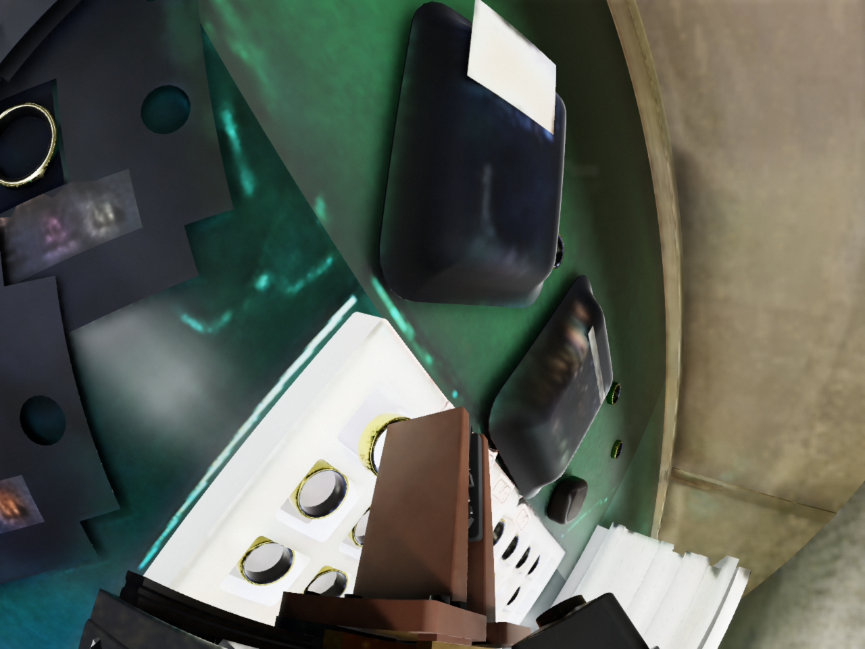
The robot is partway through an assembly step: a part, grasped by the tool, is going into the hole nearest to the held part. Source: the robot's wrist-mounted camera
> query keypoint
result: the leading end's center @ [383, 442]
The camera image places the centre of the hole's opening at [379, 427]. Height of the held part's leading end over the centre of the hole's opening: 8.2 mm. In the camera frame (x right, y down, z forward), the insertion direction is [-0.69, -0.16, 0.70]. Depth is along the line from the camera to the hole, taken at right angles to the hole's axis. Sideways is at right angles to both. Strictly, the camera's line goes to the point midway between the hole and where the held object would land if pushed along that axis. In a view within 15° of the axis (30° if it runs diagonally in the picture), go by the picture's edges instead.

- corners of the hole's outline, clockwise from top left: [382, 378], [418, 418], [377, 472], [335, 438]
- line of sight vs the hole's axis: 44 degrees
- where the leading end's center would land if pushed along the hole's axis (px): [370, 434]

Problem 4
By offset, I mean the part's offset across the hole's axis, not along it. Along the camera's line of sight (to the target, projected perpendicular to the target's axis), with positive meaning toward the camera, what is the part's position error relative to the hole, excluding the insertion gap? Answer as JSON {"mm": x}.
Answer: {"mm": 2.6}

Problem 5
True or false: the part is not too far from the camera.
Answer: True
